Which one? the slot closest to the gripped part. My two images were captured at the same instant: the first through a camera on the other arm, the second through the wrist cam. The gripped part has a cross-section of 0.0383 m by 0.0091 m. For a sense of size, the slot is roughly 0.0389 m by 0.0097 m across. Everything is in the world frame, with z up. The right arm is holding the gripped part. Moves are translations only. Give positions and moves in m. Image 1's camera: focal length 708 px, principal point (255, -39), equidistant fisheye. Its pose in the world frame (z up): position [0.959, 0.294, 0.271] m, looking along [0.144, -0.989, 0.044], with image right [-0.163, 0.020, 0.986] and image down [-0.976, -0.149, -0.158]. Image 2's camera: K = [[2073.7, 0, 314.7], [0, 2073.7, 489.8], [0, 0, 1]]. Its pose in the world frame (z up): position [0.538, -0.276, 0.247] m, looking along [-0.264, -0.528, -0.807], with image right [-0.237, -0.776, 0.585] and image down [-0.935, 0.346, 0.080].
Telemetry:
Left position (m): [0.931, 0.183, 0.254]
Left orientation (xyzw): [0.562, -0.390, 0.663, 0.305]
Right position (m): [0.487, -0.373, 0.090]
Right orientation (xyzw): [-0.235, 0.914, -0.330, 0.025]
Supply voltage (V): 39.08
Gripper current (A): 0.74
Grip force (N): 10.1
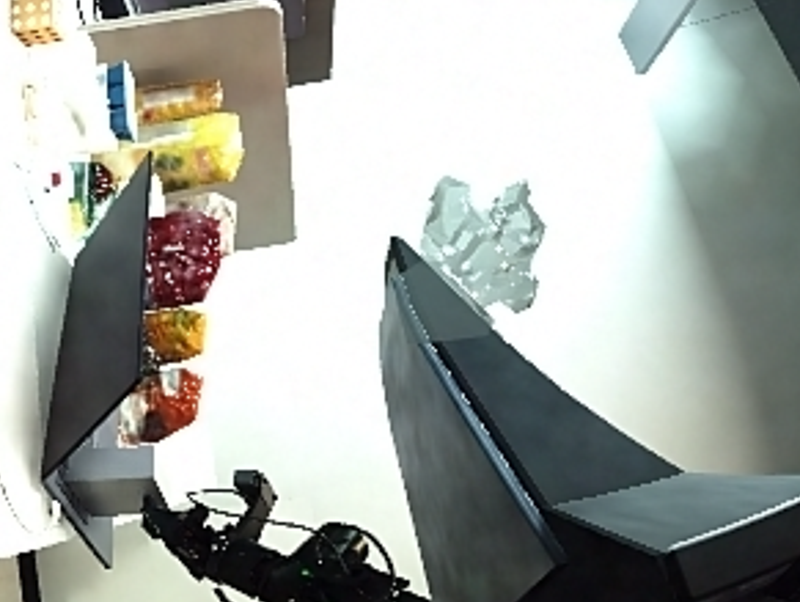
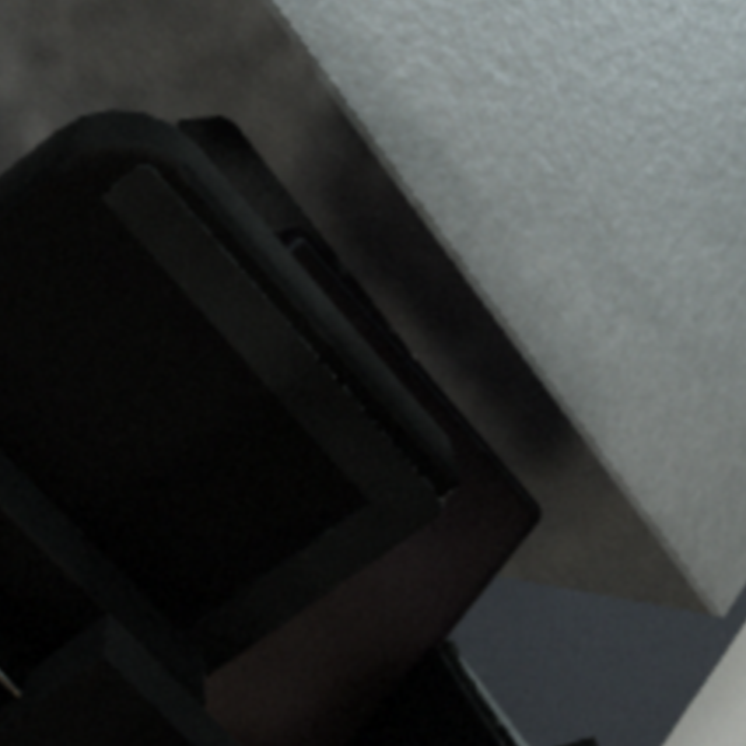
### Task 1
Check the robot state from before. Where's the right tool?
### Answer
[0.487, -0.373, 0.090]
